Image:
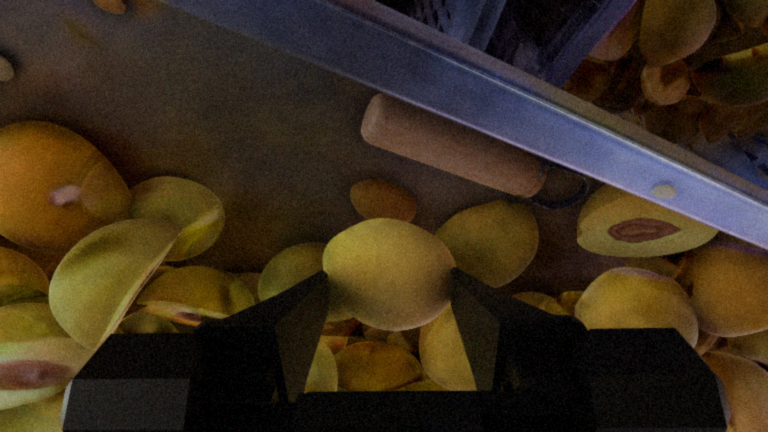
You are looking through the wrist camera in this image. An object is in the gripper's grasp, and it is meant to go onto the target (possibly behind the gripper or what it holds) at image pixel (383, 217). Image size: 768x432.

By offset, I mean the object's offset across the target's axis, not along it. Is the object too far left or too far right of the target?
right
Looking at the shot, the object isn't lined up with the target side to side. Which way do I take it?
Left
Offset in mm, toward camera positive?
-5.5 mm
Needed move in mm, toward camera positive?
5.5 mm
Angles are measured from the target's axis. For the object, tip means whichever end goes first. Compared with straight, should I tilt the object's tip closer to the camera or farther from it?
Closer to the camera.
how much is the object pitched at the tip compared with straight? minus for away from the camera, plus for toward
-11°
